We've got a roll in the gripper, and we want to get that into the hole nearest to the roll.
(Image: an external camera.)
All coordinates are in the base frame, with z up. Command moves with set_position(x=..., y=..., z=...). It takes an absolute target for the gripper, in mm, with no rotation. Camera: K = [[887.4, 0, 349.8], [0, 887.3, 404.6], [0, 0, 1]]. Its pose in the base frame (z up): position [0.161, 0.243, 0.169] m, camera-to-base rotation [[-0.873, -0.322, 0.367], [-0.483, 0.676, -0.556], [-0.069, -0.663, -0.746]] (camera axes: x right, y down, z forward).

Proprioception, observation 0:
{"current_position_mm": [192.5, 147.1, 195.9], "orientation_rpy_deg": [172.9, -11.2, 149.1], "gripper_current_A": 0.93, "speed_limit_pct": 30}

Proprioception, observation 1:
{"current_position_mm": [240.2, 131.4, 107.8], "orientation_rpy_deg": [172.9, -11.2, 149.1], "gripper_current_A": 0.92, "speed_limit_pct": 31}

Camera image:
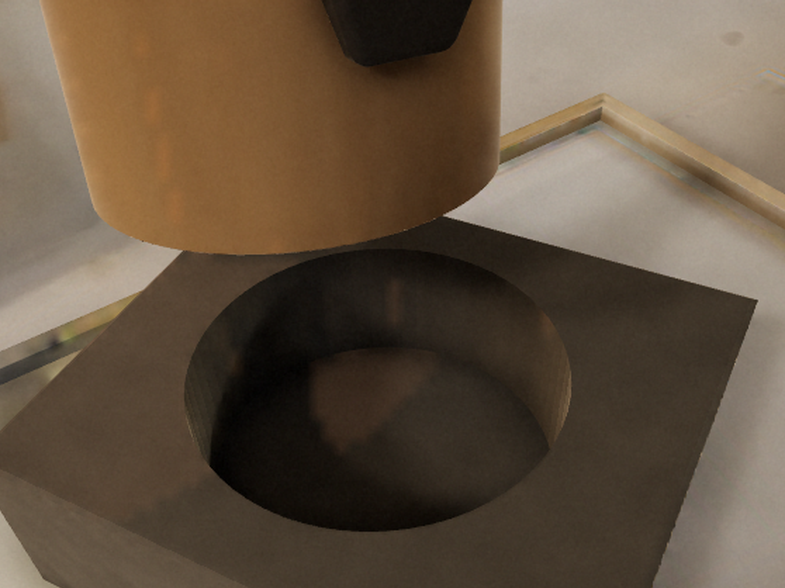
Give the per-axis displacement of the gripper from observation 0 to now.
[47.7, -15.7, -88.1]
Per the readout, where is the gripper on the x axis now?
240.2
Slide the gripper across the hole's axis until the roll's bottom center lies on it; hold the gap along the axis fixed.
set_position(x=220.8, y=142.5, z=107.8)
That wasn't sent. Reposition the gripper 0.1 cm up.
set_position(x=240.2, y=131.4, z=108.8)
